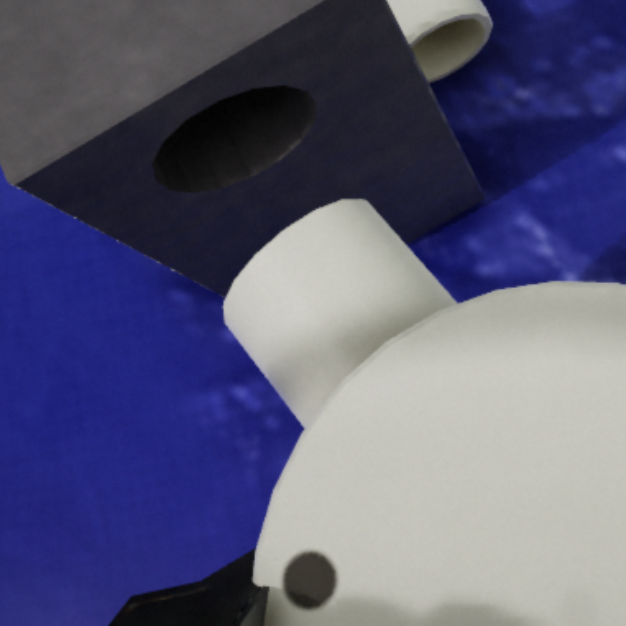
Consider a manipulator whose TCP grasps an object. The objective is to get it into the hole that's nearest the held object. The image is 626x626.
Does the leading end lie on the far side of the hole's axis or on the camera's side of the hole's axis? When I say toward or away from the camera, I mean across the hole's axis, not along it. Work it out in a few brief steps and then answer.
Leading end at (298, 262), hole at (236, 141)
Gap along the axis ≈ 23.5 mm
Pushed straight in, it lands at (226, 120)
Its miss has a component of 23.1 px towards the camera
Scale that way ≈ 3.35 px/mm
Offset = 23.1 / 3.35 = 6.9 mm
Final answer: Camera's side
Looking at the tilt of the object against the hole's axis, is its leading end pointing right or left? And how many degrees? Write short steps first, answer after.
Leading end at (298, 262)
50 mm back along its center line: (550, 569)
If it were straight, that would be at (479, 619)
The difference has a component of 85.6 px right
At about 8.54 px/mm, that's 85.6 / 8.54 = 10.0 mm
Its back end leans asin(10.0 / 50) = 12° that way, so its leading end points left
Final answer: 12 degrees left
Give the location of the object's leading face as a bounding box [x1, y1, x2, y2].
[220, 196, 372, 324]
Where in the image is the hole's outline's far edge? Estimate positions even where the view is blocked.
(254, 175)
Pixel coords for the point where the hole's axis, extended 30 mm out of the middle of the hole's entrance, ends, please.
(326, 317)
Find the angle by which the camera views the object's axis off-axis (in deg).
69
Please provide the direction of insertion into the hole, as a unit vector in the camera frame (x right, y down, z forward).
[-0.46, -0.83, 0.33]
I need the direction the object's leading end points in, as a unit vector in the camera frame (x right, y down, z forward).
[-0.63, -0.72, 0.31]
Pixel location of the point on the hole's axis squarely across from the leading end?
(305, 277)
